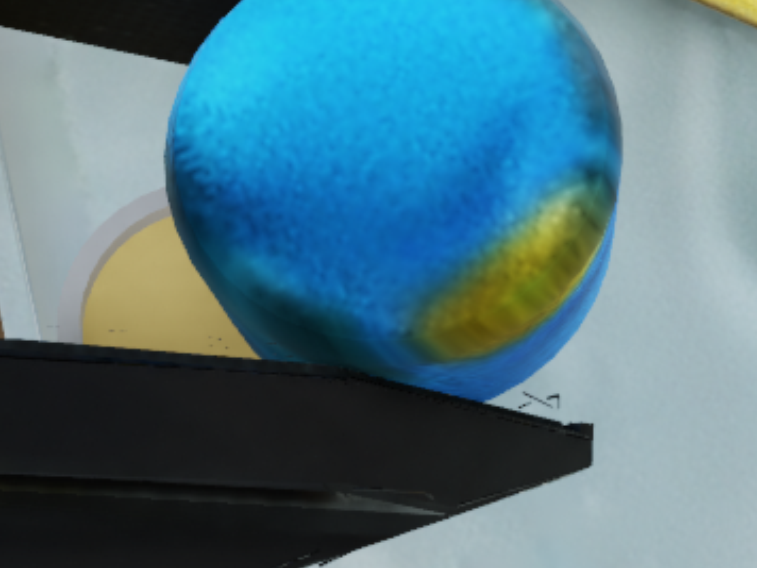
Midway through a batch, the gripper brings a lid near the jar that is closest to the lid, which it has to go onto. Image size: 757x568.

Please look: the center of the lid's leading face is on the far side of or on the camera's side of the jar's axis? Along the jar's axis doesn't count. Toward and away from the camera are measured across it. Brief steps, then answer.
Leading end at [412, 218], jar at [208, 315]
Gap along the axis ≈ 20.3 mm
Pushed straight on, it lands at [392, 293]
Its miss has a component of 33.2 px away from the camera
Scale that way ≈ 10.35 px/mm
Offset = 33.2 / 10.35 = 3.2 mm
Answer: far side
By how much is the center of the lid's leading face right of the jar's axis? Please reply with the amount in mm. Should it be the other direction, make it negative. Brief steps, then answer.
Leading end at [412, 218], jar at [208, 315]
Gap along the axis ≈ 20.3 mm
Pushed straight on, it lands at [392, 293]
Its miss has a component of 182.3 px right
Scale that way ≈ 10.79 px/mm
Offset = 182.3 / 10.79 = 16.9 mm
Answer: +16.9
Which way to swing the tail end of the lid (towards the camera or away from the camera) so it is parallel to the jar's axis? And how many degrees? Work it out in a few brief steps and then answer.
Leading end at [412, 218]
10 mm back along its center line: [401, 173]
If it were straight, that would be at [423, 172]
The difference has a component of 2.3 px towards the camera
At about 12.11 px/mm, that's 2.3 / 12.11 = 0.2 mm
Its tail end leans asin(0.2 / 10) = 1° that way, so its leading end points away from the camera
Answer: away, 1 degree
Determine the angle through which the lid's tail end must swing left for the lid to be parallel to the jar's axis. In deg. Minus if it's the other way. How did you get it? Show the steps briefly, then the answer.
Leading end at [412, 218]
10 mm back along its center line: [401, 173]
If it were straight, that would be at [423, 172]
The difference has a component of 22.3 px left
At about 13.07 px/mm, that's 22.3 / 13.07 = 1.7 mm
Its tail end leans asin(1.7 / 10) = 10° that way, so its leading end points right
Answer: -10
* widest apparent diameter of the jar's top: 299 px
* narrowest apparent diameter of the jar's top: 279 px
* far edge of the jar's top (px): [222, 178]
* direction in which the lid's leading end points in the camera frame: [0.03, 0.42, 0.91]
